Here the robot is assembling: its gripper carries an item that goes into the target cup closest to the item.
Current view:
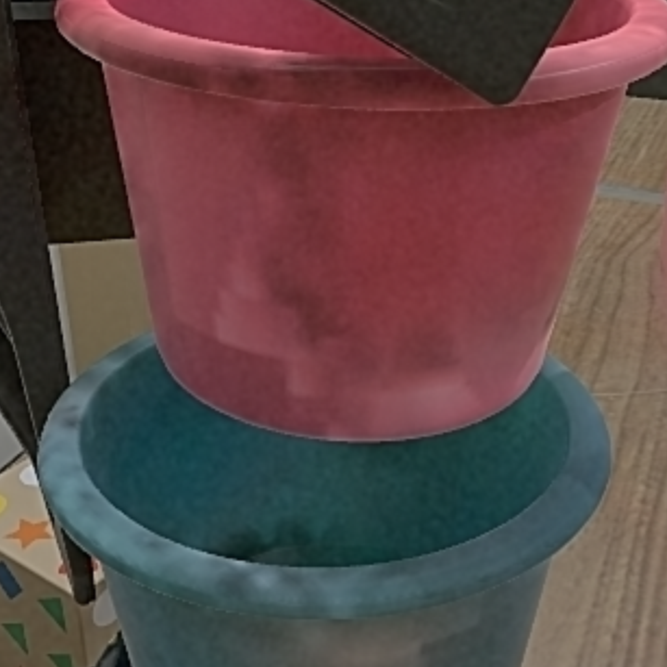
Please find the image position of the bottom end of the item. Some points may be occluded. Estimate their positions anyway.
(348, 336)

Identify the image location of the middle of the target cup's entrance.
(322, 412)

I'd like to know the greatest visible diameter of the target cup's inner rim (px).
486 px

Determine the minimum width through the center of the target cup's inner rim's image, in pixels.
260 px

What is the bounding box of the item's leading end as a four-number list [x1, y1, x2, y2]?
[157, 255, 542, 447]

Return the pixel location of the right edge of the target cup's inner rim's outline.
(564, 412)

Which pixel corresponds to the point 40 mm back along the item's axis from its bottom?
(363, 42)

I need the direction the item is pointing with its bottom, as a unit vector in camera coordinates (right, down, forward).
[-0.02, 0.85, 0.53]

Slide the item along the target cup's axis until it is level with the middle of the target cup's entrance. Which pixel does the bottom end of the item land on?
(348, 381)

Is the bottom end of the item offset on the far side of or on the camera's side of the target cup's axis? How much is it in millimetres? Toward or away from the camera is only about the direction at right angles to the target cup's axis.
far side, 8.3 mm

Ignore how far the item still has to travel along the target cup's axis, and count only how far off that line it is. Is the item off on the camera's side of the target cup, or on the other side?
the other side

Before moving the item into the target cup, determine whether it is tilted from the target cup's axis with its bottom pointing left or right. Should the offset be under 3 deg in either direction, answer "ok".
ok

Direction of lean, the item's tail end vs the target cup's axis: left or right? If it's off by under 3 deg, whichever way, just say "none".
none

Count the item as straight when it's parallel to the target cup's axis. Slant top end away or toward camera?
away

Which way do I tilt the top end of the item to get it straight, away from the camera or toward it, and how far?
Away from the camera, 2 degrees
